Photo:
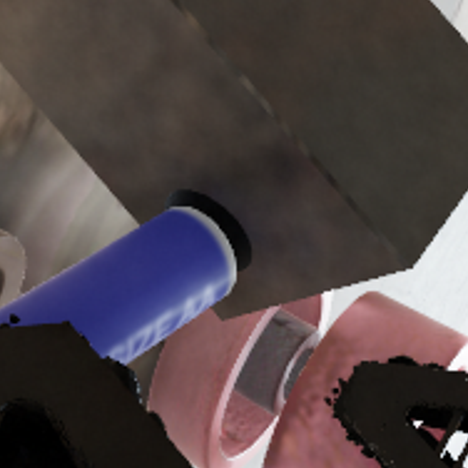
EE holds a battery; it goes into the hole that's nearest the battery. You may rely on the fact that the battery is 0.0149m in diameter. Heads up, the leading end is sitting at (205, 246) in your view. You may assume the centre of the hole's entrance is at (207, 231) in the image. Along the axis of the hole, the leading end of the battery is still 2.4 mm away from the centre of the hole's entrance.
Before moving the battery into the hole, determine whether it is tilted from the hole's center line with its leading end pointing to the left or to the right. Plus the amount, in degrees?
Right, 12°

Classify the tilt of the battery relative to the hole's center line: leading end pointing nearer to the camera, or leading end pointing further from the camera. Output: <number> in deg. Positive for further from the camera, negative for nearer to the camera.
7

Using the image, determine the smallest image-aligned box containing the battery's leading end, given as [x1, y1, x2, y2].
[171, 204, 241, 287]

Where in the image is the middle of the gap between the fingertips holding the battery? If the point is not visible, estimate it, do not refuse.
(16, 372)

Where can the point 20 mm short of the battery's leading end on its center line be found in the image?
(109, 307)

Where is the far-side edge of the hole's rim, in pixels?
(189, 251)

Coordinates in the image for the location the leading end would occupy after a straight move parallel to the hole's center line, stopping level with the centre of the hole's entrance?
(214, 236)

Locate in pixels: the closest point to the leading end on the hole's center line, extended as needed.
(198, 241)
